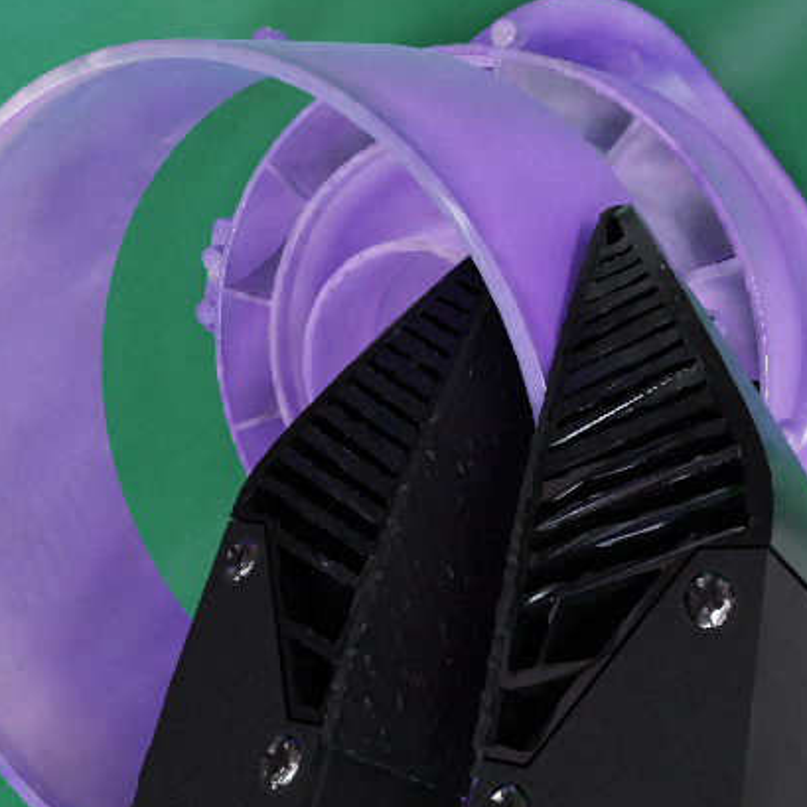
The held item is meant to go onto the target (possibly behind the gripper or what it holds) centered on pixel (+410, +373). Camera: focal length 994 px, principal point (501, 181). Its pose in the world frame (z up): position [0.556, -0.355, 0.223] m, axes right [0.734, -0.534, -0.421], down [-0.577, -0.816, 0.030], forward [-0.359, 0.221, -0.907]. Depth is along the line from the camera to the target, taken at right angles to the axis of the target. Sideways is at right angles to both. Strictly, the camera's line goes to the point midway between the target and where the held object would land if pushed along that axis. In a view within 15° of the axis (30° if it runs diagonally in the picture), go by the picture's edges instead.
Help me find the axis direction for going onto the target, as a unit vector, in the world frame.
[0.00, 0.00, -1.00]

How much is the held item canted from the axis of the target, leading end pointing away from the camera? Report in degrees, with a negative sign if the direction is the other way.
1

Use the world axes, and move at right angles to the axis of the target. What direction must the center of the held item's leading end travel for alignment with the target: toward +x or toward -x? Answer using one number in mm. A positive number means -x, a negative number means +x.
-6

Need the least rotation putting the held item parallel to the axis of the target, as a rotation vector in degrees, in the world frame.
[0, -1, 0]

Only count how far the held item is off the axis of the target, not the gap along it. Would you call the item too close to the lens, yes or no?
No

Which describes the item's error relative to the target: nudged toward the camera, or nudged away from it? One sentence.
It's nudged away from the camera.

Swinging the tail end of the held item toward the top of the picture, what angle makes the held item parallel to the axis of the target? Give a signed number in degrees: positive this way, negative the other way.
0

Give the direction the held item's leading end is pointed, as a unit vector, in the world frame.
[-0.02, 0.00, -1.00]

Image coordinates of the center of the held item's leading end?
(355, 395)

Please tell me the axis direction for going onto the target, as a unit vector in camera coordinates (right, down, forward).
[0.42, -0.03, 0.91]

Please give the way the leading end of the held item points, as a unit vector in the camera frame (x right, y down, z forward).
[0.41, -0.02, 0.91]

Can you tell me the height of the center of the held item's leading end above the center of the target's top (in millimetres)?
11 mm

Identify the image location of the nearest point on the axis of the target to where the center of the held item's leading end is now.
(380, 385)
